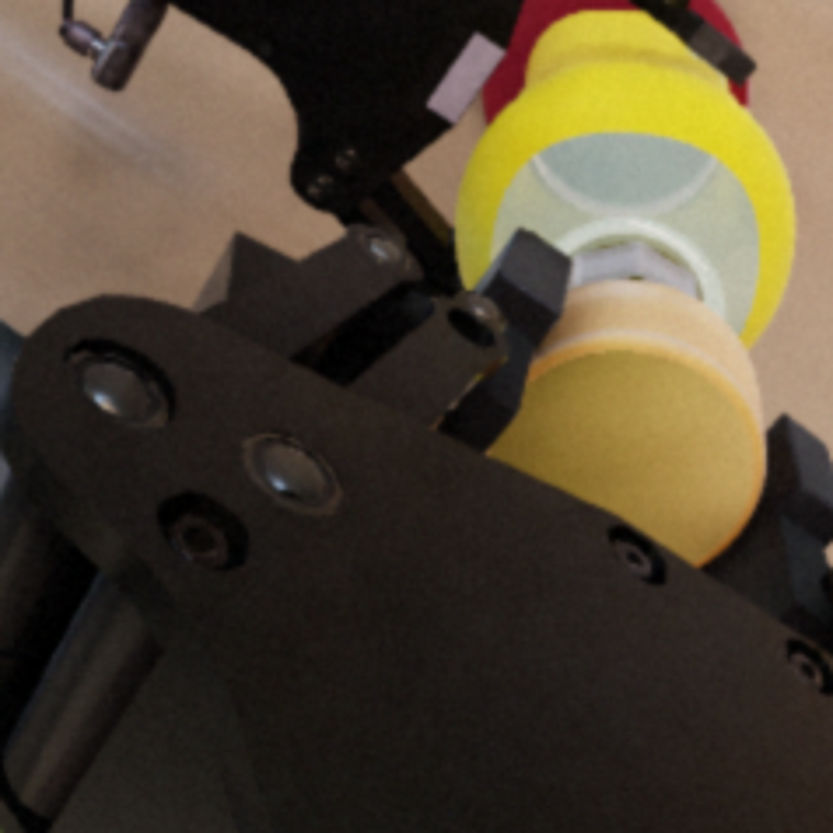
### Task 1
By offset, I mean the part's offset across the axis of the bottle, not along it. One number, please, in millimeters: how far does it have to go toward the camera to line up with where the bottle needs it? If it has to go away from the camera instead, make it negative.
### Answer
-6.1 mm
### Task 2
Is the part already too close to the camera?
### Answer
Yes
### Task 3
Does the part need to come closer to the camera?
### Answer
No.
